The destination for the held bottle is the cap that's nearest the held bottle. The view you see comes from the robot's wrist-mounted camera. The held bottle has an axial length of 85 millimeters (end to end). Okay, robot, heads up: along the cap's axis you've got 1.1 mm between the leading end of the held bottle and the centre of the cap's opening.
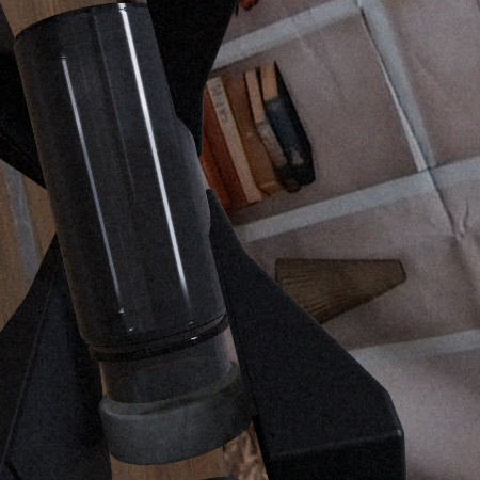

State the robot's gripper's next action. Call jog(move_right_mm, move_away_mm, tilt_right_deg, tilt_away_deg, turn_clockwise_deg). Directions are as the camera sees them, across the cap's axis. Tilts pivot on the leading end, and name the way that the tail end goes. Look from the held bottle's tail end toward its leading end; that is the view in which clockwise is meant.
jog(0.0, -2.0, -1, 0, 0)

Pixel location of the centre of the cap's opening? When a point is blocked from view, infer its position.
(170, 384)

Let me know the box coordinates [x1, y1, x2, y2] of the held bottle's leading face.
[107, 356, 231, 403]

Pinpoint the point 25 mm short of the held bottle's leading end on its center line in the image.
(146, 276)

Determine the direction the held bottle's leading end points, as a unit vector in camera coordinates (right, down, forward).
[0.22, 0.98, 0.04]

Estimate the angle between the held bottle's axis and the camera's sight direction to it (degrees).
74 degrees

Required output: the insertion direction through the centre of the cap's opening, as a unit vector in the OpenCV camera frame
[0.24, 0.97, 0.05]

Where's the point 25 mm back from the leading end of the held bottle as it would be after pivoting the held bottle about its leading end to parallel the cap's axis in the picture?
(144, 277)

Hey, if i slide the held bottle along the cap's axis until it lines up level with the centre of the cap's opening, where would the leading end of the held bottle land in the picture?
(170, 382)

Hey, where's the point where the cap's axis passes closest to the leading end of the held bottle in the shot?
(169, 380)
